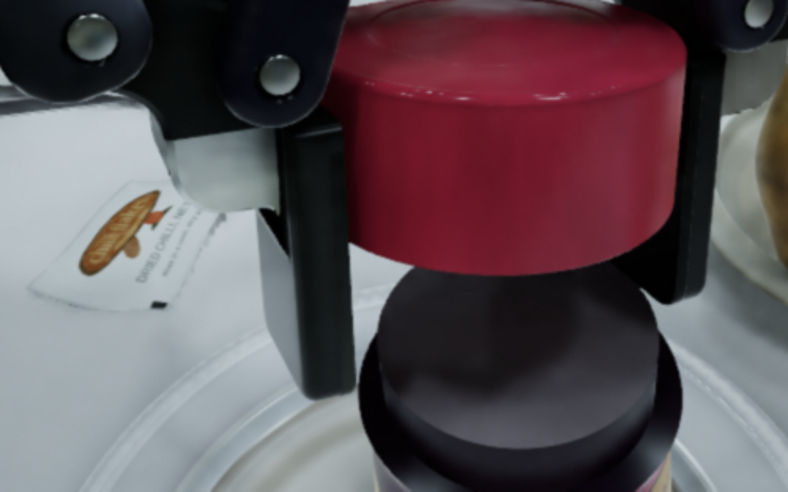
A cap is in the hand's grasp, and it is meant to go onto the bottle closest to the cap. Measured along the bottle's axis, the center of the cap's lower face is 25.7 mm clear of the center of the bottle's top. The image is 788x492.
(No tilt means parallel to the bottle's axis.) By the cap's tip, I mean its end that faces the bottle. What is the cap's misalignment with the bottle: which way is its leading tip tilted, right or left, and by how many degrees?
Left, 4 degrees
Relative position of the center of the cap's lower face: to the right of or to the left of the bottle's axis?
Left
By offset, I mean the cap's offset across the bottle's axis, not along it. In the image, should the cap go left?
No
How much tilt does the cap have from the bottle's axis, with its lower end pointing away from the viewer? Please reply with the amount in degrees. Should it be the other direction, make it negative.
-14
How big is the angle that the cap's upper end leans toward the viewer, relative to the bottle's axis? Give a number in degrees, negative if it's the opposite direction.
-14
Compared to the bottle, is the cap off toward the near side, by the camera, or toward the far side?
Toward the far side, 3.0 mm.
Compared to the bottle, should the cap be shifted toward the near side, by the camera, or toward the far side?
Toward the near side, 3.0 mm.
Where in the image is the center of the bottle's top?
[515, 327]
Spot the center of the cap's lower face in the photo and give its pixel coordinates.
[487, 182]
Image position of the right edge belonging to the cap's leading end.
[670, 186]
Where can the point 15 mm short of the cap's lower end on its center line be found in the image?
[489, 79]
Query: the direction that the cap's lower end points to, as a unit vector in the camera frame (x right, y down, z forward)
[0.01, 0.93, 0.36]
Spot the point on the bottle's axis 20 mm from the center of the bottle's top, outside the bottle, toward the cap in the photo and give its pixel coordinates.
[512, 227]
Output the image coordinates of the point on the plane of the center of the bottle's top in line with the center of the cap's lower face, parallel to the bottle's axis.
[494, 313]
